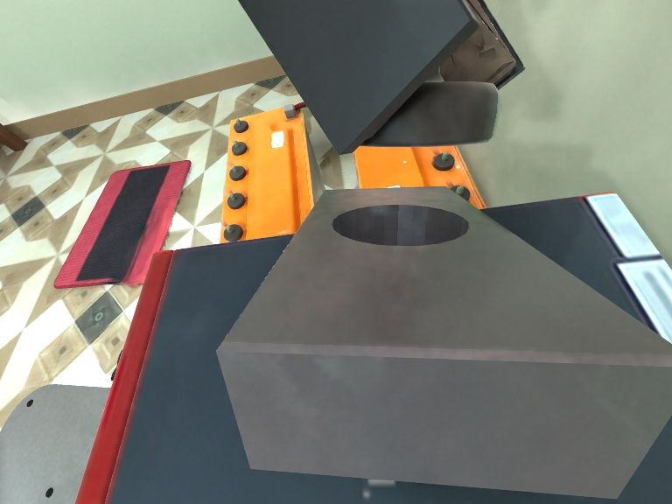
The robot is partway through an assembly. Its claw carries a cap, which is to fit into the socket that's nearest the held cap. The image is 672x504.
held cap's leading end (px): [410, 140]
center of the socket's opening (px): [397, 221]
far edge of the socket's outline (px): [398, 204]
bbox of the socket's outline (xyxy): [331, 204, 469, 246]
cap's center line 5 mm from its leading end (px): [412, 117]
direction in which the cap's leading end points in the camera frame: [0.03, 0.90, 0.43]
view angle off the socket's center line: 73°
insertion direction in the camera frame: [0.05, 0.91, 0.40]
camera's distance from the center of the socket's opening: 7.9 cm
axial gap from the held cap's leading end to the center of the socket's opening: 20.8 mm
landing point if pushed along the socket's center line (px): [405, 223]
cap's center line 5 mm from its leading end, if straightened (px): [411, 117]

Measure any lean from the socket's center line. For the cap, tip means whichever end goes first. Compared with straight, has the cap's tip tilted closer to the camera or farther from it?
Farther from the camera.

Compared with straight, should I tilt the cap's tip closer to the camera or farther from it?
Closer to the camera.

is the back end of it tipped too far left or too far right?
right

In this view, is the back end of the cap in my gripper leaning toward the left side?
No

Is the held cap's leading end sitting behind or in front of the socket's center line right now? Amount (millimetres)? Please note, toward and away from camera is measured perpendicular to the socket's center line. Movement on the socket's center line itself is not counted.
1.7 mm in front

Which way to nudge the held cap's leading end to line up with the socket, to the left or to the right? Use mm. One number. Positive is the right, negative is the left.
-2.3

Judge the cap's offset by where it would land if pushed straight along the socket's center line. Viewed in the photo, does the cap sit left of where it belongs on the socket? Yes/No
No
